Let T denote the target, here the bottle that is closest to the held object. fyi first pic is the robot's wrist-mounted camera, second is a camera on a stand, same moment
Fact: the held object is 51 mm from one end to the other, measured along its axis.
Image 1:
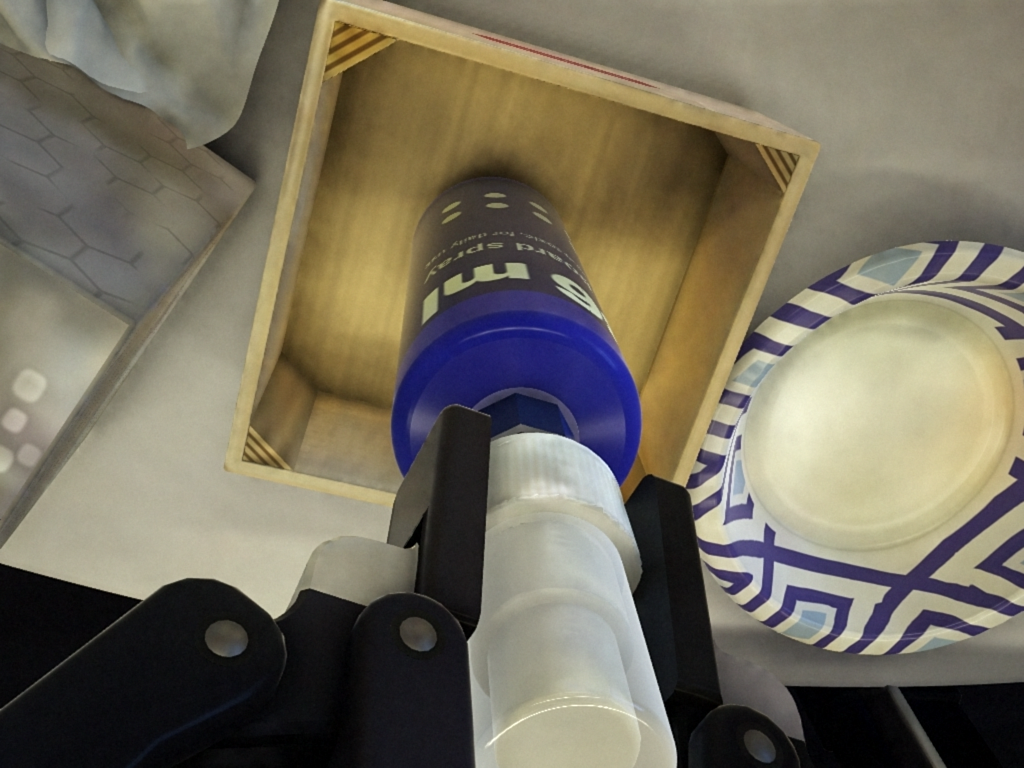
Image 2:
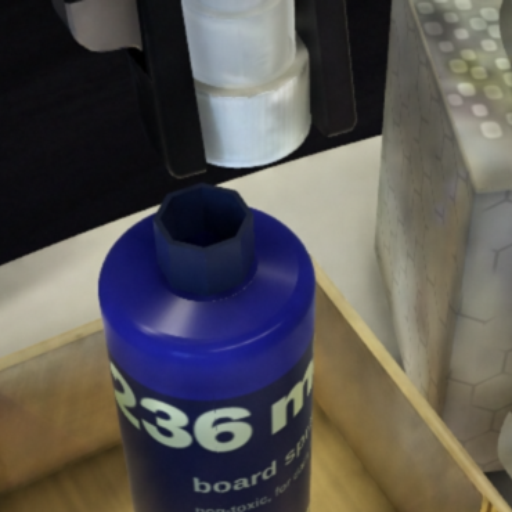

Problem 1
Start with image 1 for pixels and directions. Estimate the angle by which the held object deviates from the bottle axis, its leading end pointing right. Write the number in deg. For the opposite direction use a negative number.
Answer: -1
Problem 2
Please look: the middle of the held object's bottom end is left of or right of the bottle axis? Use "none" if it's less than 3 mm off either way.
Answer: none
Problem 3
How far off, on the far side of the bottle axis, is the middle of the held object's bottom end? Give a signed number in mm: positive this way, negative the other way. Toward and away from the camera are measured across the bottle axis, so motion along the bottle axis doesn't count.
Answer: -11.9
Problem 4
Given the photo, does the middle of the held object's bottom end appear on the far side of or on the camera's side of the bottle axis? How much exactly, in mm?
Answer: camera's side, 11.9 mm
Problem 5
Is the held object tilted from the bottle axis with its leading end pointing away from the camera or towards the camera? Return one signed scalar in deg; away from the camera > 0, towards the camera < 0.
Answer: -1
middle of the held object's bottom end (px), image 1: (529, 516)
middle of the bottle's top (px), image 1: (524, 479)
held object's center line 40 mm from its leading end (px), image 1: (560, 704)
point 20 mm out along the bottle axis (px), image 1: (532, 536)
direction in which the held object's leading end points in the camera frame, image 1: [-0.07, -0.40, 0.91]
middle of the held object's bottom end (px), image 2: (241, 121)
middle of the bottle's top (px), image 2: (203, 216)
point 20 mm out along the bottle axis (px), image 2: (199, 148)
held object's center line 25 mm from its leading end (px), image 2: (235, 17)
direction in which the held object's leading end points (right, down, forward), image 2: [-0.02, 0.67, 0.74]
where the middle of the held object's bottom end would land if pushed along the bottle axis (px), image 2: (245, 239)
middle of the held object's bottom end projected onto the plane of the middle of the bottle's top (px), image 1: (515, 421)
